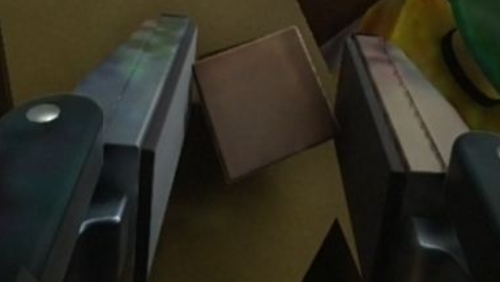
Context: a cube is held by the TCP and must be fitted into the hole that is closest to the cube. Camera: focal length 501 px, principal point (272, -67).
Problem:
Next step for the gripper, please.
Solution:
Tilt the cube's rear end 13° right and 8° up in the image, pivoting on its leading end. Shift the cube 0.15 cm right and 0.63 cm up in the image. Then guide it straight in.

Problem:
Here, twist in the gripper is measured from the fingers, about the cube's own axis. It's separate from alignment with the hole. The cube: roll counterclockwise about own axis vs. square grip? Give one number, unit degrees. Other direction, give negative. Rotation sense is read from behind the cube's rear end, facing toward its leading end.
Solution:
26
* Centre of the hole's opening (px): (259, 88)
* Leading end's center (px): (257, 113)
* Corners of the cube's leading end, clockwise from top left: (195, 84), (284, 51), (321, 143), (227, 185)
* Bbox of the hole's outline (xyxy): [196, 30, 322, 158]
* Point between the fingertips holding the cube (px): (266, 68)
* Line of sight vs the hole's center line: 24°
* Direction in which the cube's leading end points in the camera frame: [-0.09, 0.45, 0.89]
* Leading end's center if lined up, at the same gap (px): (265, 83)
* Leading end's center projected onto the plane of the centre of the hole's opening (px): (252, 118)
